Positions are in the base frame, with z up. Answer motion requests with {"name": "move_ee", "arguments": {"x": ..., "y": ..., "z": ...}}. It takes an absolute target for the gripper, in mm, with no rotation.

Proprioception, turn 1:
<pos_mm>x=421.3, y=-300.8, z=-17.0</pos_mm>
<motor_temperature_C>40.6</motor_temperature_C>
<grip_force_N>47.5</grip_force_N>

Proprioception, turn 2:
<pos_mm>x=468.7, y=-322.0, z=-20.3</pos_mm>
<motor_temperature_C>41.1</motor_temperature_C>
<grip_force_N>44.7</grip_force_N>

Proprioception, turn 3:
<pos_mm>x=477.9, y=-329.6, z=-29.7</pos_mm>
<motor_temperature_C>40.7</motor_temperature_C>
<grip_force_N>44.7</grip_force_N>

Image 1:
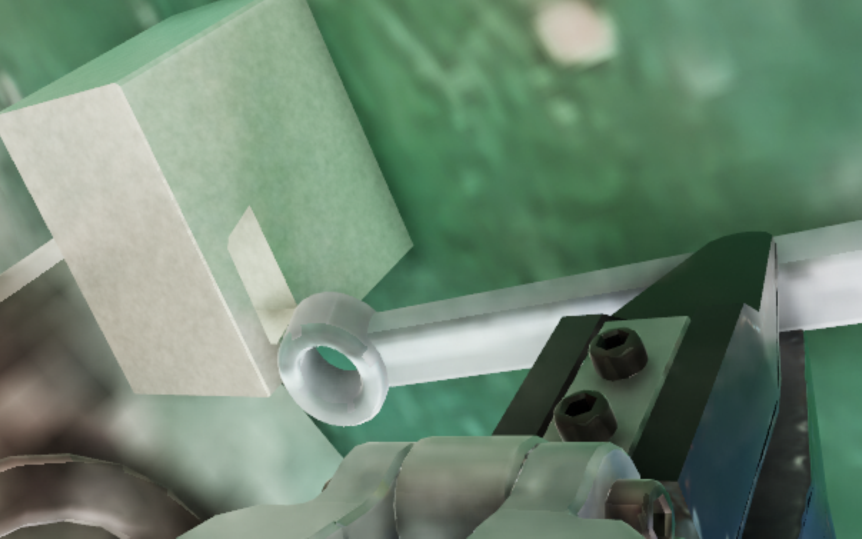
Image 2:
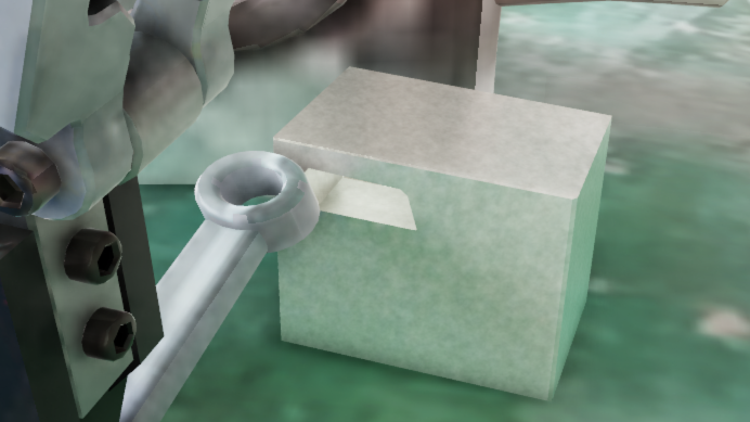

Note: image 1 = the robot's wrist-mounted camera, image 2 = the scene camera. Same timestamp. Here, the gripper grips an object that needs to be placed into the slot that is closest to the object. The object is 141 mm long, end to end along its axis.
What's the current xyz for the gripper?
x=477.9, y=-329.6, z=-29.7
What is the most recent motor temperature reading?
40.7 C
